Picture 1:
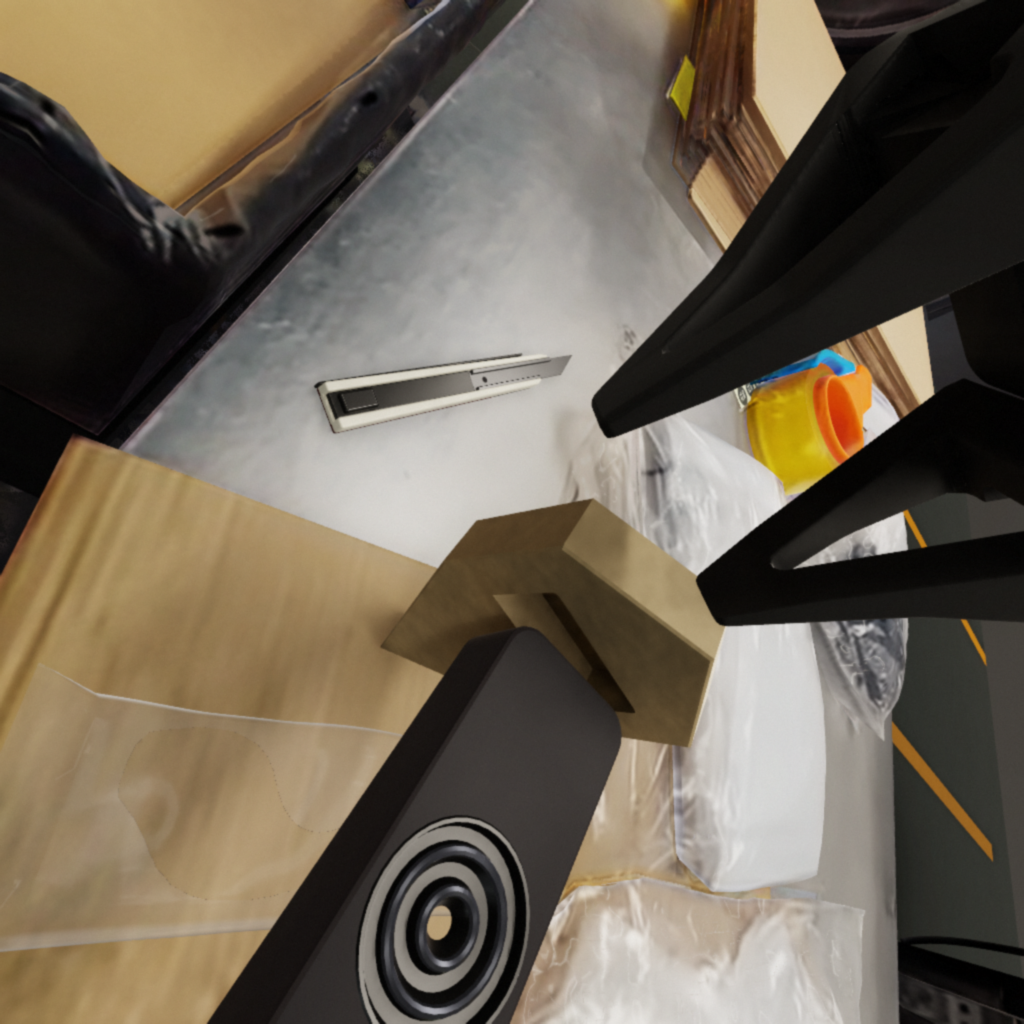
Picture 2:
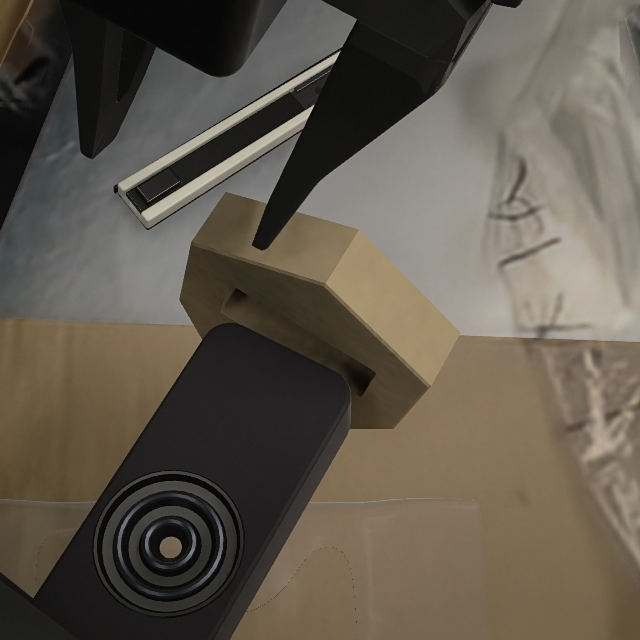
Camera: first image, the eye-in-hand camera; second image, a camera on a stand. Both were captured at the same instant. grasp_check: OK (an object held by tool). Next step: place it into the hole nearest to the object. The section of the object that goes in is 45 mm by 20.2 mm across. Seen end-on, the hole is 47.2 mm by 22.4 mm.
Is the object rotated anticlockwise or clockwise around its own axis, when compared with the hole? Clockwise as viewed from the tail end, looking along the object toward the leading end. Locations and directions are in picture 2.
anticlockwise
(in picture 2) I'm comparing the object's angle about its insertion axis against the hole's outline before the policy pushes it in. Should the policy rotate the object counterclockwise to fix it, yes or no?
No.
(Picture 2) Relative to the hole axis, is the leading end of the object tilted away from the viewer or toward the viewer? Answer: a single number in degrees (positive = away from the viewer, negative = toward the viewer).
+1
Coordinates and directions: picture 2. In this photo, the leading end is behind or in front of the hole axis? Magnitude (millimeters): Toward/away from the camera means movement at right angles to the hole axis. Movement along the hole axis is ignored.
1.9 mm behind
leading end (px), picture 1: [555, 672]
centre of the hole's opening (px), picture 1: [565, 655]
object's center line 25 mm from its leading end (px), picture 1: [512, 754]
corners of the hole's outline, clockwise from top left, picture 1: [492, 595], [555, 591], [637, 714], [573, 706]
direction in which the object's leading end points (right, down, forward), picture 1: [0.46, -0.62, 0.64]
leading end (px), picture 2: [291, 361]
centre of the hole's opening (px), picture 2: [296, 341]
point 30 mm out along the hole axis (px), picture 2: [241, 430]
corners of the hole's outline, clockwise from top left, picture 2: [228, 283], [378, 373], [360, 397], [219, 312]
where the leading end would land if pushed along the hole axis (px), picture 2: [299, 346]
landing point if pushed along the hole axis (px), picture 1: [562, 658]
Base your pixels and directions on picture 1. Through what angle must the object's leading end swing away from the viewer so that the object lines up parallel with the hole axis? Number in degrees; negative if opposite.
-1
